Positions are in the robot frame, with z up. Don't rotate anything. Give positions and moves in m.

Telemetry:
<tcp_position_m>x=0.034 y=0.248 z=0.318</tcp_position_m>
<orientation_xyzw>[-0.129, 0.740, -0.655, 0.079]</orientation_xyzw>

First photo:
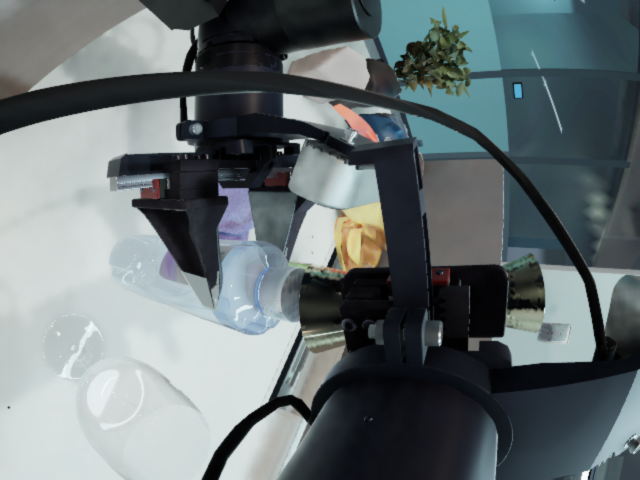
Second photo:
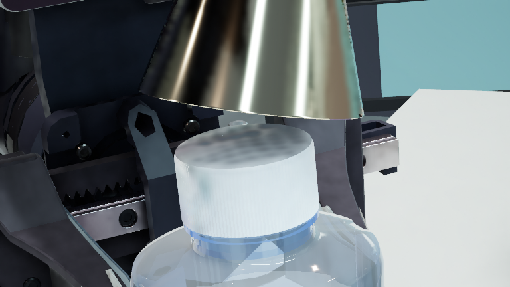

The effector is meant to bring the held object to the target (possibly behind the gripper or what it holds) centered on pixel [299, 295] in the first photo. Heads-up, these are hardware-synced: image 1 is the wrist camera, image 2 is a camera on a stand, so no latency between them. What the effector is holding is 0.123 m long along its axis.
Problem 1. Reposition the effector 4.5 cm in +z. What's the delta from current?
x=0.000 y=0.000 z=0.045
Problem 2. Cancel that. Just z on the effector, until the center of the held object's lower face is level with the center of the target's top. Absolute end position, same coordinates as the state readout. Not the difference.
x=0.034 y=0.248 z=0.306
